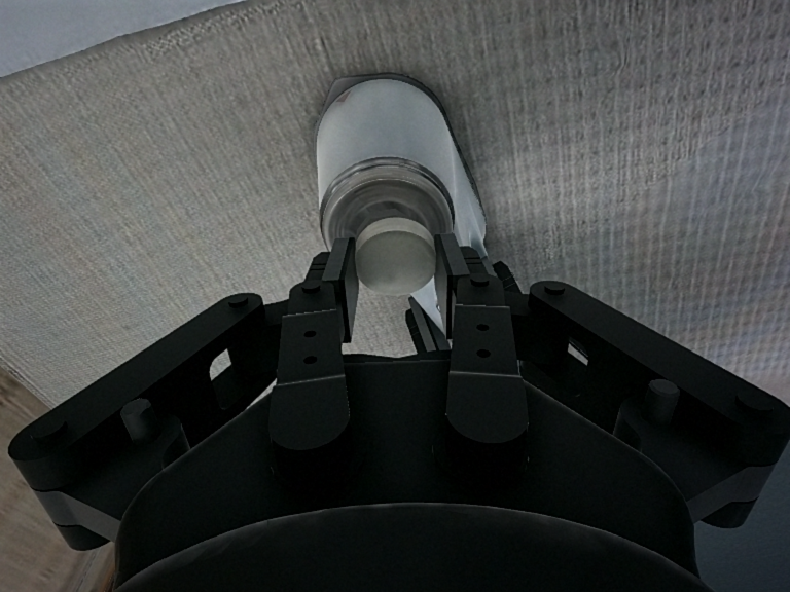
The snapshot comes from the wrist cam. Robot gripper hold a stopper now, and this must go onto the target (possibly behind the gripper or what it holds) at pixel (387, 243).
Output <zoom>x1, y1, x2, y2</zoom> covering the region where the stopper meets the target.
<zoom>320, 190, 440, 310</zoom>
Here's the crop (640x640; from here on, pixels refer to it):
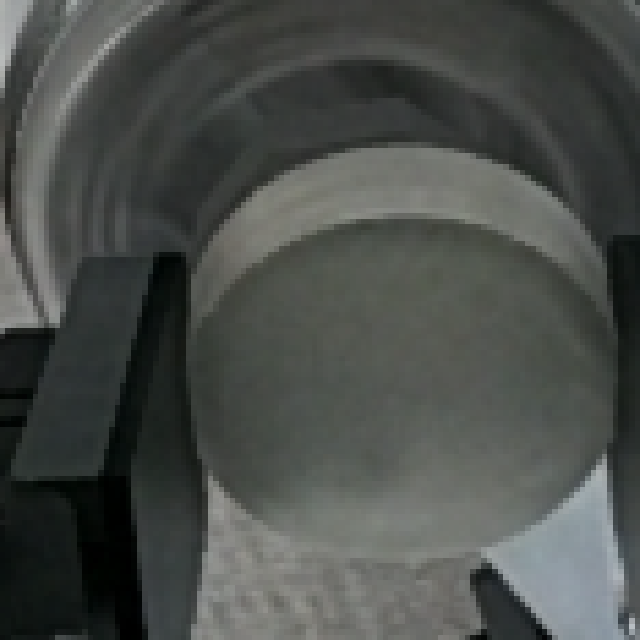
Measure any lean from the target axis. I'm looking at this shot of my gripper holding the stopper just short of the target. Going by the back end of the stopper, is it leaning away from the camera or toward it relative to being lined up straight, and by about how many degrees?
Away from the camera, 4°
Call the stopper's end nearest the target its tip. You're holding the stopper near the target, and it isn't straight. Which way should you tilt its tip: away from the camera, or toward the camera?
away
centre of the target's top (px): (361, 284)
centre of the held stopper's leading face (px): (400, 329)
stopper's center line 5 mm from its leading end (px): (402, 372)
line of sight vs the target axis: 31°
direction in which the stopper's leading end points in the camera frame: [-0.03, -0.67, 0.74]
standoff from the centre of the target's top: 7 mm
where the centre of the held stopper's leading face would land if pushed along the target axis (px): (397, 277)
